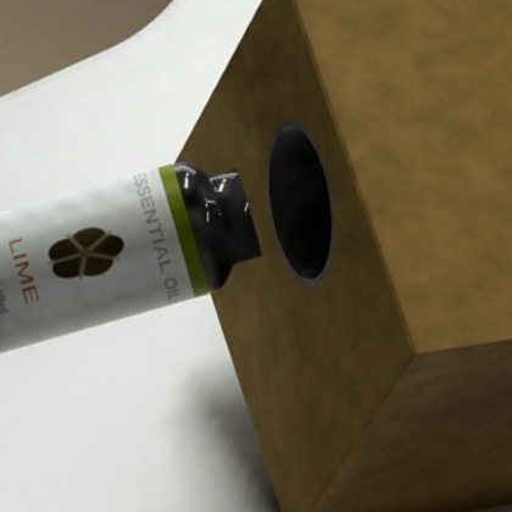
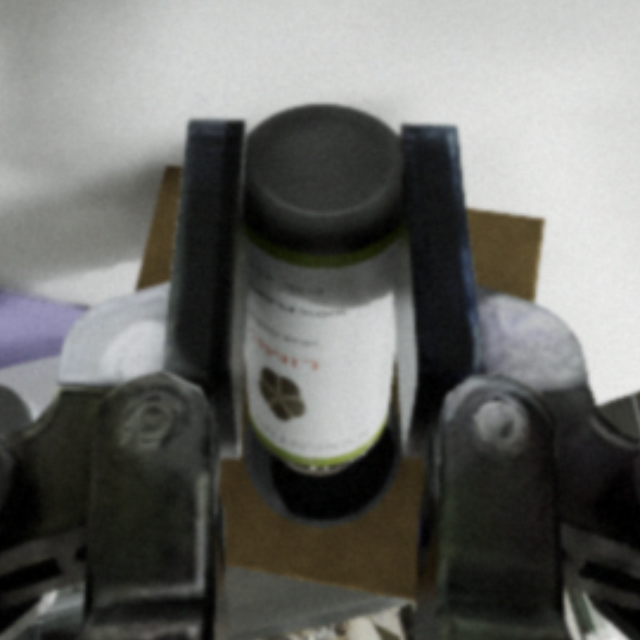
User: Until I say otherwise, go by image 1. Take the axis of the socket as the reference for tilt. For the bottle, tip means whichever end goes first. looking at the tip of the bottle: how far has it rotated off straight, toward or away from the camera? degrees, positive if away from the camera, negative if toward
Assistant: -21°
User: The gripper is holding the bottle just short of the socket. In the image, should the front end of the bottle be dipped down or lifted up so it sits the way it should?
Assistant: down
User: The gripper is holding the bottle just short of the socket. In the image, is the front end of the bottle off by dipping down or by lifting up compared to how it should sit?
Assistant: up
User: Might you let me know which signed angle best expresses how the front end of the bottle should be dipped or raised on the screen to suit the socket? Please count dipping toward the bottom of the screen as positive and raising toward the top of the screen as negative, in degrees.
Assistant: +8°
